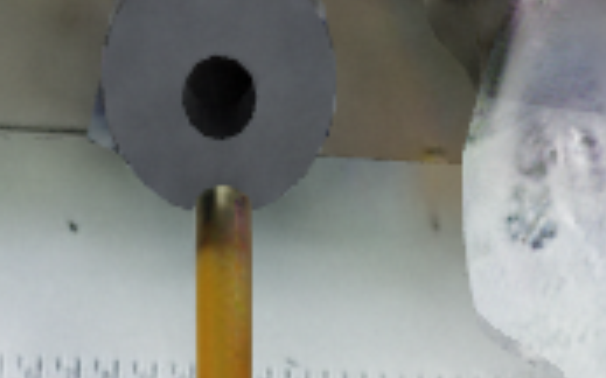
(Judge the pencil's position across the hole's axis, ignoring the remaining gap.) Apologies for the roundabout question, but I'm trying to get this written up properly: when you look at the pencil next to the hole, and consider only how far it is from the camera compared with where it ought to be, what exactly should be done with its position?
Move it closer to the camera

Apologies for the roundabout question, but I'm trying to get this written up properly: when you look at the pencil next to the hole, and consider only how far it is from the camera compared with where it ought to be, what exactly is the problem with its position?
It's too far from the camera

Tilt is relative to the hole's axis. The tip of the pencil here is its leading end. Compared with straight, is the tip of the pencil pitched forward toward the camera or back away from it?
The tip is pitched forward toward the camera.

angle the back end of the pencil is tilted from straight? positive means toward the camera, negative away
-25°
